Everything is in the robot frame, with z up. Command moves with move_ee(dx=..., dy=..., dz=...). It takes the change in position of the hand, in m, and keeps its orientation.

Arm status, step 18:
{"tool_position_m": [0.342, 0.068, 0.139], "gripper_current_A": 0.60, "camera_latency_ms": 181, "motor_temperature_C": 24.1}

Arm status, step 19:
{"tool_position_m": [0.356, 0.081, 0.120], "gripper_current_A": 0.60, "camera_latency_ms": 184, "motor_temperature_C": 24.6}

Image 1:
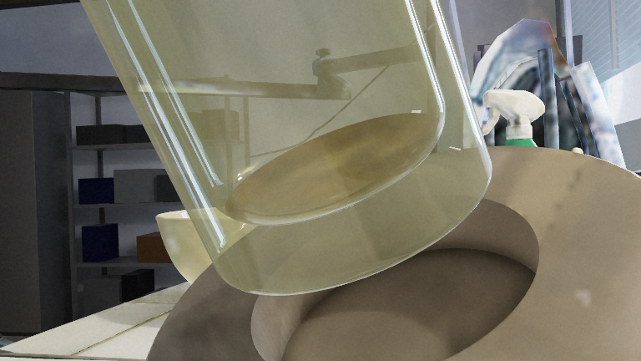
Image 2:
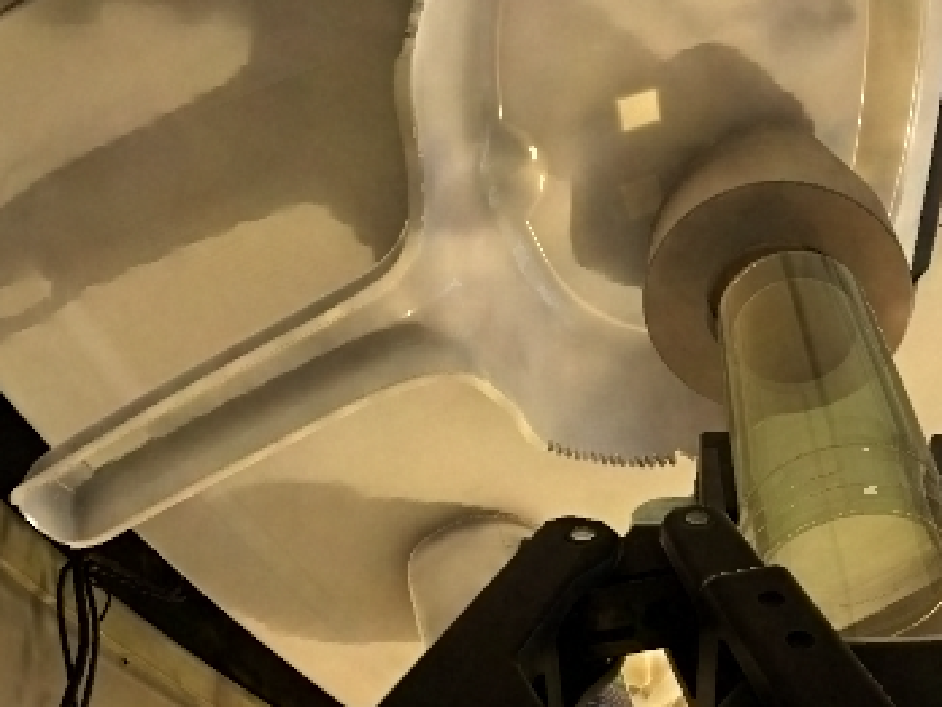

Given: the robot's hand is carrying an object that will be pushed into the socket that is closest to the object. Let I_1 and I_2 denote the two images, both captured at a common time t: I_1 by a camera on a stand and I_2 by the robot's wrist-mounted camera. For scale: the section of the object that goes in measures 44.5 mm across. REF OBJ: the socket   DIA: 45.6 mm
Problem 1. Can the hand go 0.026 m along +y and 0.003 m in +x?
move_ee(dx=0.003, dy=0.026, dz=0.000)
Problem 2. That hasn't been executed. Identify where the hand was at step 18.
[0.342, 0.068, 0.139]
